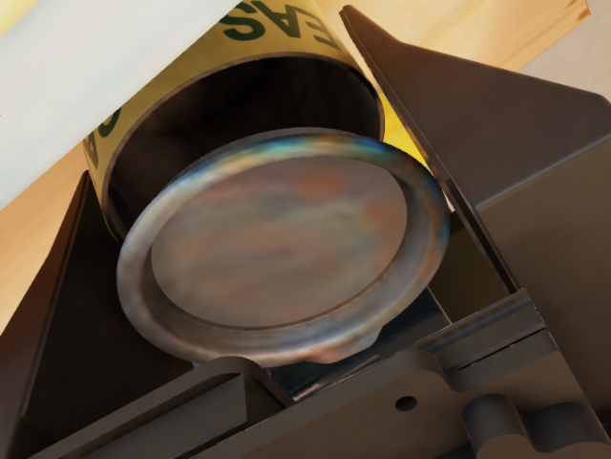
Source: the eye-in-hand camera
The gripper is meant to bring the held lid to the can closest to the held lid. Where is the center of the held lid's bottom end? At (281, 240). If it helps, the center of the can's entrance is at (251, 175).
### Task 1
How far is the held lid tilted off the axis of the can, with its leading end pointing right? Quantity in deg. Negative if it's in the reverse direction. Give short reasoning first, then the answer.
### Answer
Leading end at (281, 240)
10 mm back along its center line: (292, 276)
If it were straight, that would be at (300, 277)
The difference has a component of 6.3 px left
At about 5.05 px/mm, that's 6.3 / 5.05 = 1.2 mm
Its tail end leans asin(1.2 / 10) = 7° that way, so its leading end points right
Answer: 7
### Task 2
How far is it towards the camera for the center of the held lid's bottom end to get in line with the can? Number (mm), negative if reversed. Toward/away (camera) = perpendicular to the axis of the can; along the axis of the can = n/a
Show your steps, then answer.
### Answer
Leading end at (281, 240), can at (251, 175)
Gap along the axis ≈ 17.5 mm
Pushed straight in, it lands at (251, 180)
Its miss has a component of 4.7 px farther from the camera
Scale that way ≈ 2.89 px/mm
Offset = 4.7 / 2.89 = 1.6 mm
Answer: 1.6
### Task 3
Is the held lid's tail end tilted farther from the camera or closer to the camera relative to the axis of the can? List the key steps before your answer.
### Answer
Leading end at (281, 240)
10 mm back along its center line: (292, 276)
If it were straight, that would be at (300, 277)
The difference has a component of 3.7 px closer to the camera
At about 2.57 px/mm, that's 3.7 / 2.57 = 1.4 mm
Its tail end leans asin(1.4 / 10) = 8° that way, so its leading end points farther from the camera
Answer: closer
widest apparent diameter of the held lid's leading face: 287 px
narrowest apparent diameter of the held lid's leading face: 191 px
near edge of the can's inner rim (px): (203, 78)
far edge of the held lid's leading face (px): (316, 315)
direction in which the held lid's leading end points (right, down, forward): [-0.24, -0.71, 0.67]
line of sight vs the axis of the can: 51°
